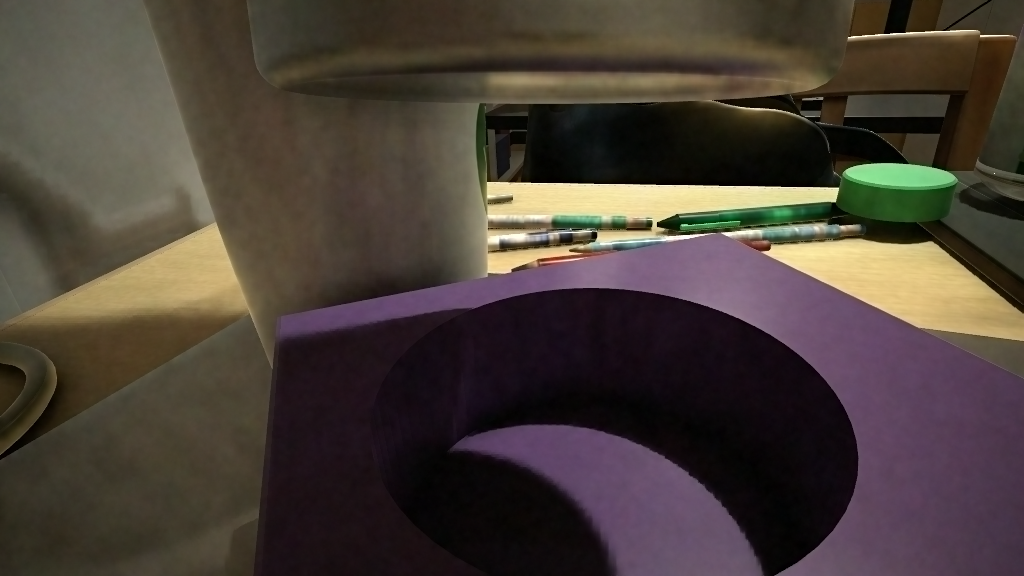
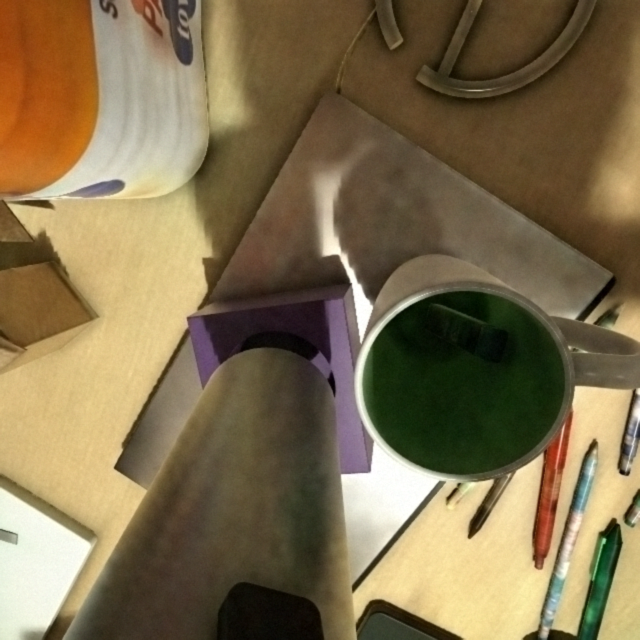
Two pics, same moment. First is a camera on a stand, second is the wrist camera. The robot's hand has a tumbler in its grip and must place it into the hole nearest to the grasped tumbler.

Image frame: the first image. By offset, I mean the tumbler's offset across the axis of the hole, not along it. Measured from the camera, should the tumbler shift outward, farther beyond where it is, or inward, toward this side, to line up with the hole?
Inward
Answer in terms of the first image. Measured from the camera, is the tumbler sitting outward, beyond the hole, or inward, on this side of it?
Outward
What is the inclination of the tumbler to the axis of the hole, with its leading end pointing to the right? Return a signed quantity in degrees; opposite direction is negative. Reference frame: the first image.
-2
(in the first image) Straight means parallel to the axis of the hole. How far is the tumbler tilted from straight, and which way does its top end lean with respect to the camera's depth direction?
10 degrees, top end away from the camera
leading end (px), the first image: [541, 94]
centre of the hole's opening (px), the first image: [598, 387]
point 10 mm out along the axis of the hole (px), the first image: [599, 336]
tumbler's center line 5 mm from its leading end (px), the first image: [541, 56]
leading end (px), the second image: [269, 407]
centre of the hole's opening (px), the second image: [277, 387]
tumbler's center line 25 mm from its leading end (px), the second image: [264, 431]
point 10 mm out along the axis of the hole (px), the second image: [273, 393]
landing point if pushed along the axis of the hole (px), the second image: [288, 377]
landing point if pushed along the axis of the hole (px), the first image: [547, 369]
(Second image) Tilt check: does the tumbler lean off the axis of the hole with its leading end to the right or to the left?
left
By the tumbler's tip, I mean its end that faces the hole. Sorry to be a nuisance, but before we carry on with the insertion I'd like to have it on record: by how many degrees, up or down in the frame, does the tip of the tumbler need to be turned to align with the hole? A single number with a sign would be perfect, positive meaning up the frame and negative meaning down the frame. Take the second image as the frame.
-4°
